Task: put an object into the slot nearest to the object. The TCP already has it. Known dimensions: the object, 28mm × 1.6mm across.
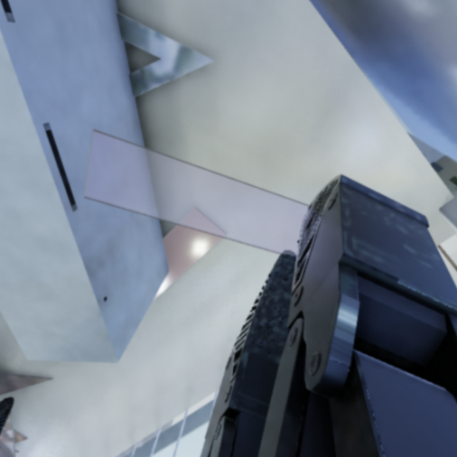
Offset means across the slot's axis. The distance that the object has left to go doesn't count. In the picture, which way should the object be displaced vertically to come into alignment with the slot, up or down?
Down
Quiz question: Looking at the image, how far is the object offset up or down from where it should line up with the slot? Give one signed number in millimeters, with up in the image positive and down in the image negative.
+1.8 mm
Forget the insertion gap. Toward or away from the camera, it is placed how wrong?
Too much toward the camera
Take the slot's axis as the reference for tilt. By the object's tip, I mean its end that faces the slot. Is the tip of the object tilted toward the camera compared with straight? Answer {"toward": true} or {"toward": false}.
{"toward": true}
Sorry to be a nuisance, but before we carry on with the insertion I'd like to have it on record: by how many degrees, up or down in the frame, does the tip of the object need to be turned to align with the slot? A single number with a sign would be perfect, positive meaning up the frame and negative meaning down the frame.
-19.0°
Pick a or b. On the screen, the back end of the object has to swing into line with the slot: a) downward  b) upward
b
